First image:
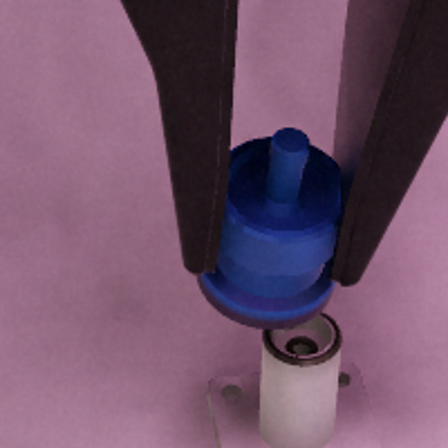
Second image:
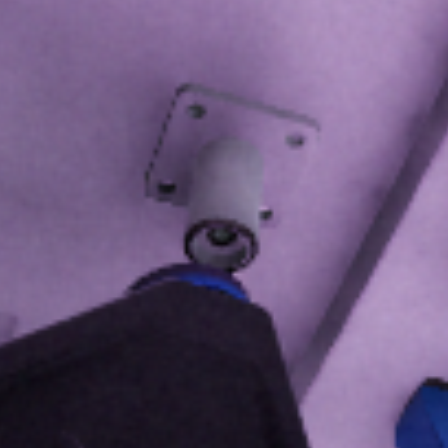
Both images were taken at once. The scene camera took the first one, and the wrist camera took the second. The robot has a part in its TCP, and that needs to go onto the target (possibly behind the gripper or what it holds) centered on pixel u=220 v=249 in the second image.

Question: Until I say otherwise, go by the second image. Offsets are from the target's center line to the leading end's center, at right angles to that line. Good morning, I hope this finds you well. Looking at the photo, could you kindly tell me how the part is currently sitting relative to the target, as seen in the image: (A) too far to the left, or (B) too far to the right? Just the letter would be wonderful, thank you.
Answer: A
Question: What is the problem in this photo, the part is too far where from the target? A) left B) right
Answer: A
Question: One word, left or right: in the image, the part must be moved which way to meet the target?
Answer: right
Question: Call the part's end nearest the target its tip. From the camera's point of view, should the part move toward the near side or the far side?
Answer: Toward the near side.
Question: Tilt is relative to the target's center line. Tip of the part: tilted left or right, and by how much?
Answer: Left by 10°
